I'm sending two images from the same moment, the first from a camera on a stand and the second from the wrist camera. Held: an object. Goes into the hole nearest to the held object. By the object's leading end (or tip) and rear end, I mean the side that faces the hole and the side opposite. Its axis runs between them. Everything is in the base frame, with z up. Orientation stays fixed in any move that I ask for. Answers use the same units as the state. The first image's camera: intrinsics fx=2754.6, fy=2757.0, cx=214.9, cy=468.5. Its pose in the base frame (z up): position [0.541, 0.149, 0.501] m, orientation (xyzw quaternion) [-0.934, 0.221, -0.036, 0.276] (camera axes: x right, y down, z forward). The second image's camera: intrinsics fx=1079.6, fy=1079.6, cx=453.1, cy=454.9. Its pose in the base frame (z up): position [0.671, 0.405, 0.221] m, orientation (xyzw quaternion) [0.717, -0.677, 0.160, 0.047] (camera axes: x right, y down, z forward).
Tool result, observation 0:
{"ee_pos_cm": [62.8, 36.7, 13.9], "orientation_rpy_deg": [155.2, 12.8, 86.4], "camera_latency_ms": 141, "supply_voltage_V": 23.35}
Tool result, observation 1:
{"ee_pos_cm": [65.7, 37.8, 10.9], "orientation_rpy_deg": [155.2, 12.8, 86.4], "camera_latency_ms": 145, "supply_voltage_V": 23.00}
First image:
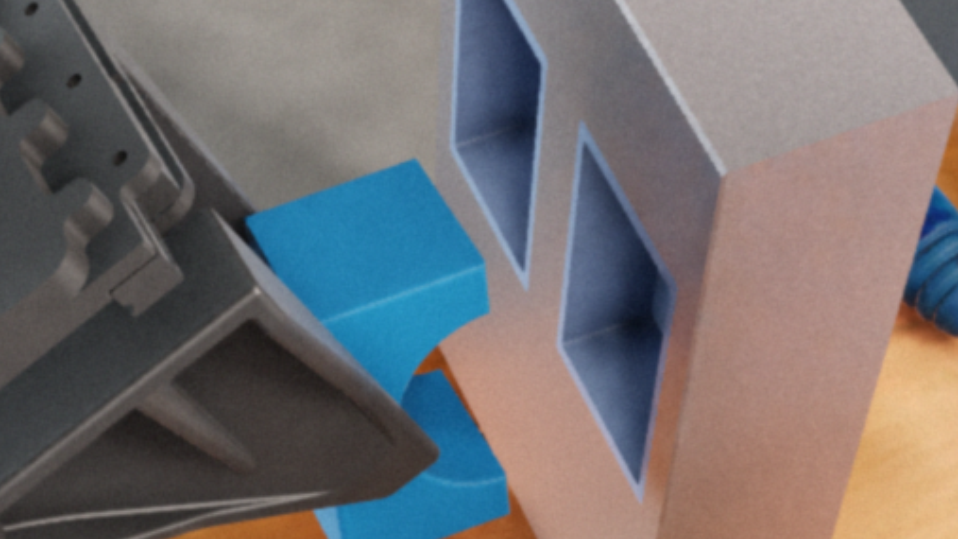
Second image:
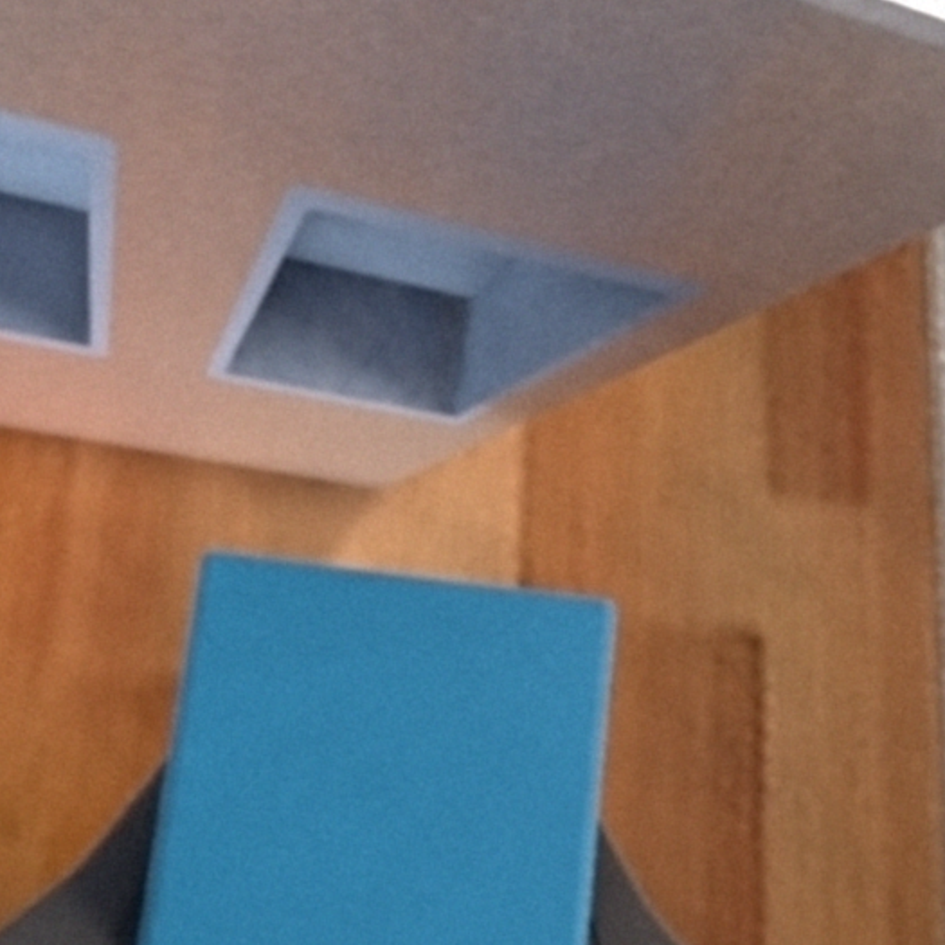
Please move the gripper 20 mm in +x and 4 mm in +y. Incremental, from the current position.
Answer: [2.0, 0.4, 0.0]
